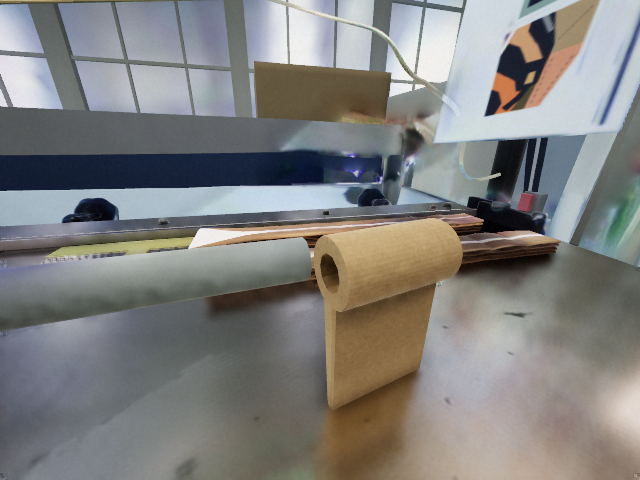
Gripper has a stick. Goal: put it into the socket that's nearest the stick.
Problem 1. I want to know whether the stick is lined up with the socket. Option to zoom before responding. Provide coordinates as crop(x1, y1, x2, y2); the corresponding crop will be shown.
crop(40, 110, 380, 450)
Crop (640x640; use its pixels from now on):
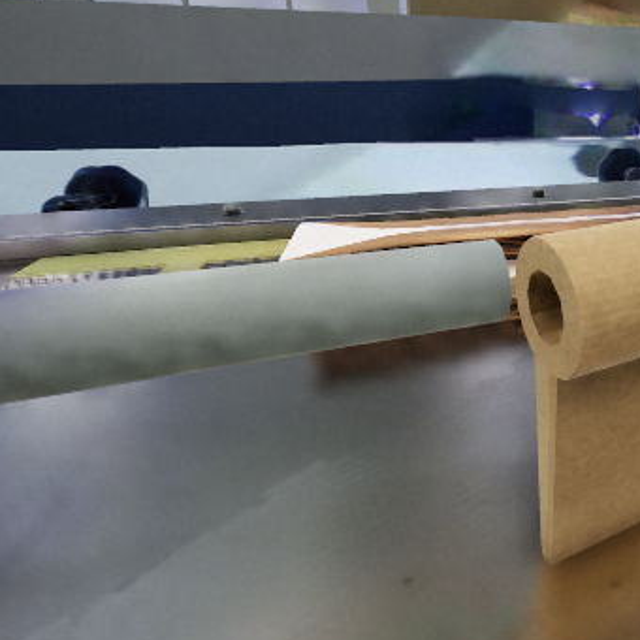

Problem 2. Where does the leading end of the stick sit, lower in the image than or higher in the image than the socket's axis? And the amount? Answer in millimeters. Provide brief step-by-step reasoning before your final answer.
Leading end at (498, 280), socket at (544, 307)
Gap along the axis ≈ 9.0 mm
Pushed straight in, it lands at (548, 270)
Its miss has a component of 35.7 px up in the image
Scale that way ≈ 5.94 px/mm
Offset = 35.7 / 5.94 = 6.0 mm
Answer: higher, 6.0 mm

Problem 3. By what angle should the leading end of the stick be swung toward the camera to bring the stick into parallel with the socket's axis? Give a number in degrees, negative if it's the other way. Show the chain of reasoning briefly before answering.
If it were straight, the stick would be seen about 71° from end-on
It's seen about 74° from end-on
Its rear end leans 74 - 71 = 3° away from the camera, so its leading end points toward the camera
Answer: -3

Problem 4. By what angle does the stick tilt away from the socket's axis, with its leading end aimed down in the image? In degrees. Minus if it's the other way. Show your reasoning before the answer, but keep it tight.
Leading end at (498, 280)
50 mm back along its center line: (104, 333)
If it were straight, that would be at (93, 360)
The difference has a component of 26.0 px up in the image
At about 8.49 px/mm, that's 26.0 / 8.49 = 3.1 mm
Its rear end leans asin(3.1 / 50) = 4° that way, so its leading end points down in the image
Answer: 4

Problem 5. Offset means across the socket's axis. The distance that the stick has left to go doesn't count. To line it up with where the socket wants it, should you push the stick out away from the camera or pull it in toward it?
Push out

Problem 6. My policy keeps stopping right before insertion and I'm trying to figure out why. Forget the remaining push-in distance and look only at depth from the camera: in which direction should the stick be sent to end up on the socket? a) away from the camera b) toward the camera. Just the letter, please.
a
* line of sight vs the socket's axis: 66 deg
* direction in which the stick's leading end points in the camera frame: [0.94, -0.10, 0.34]
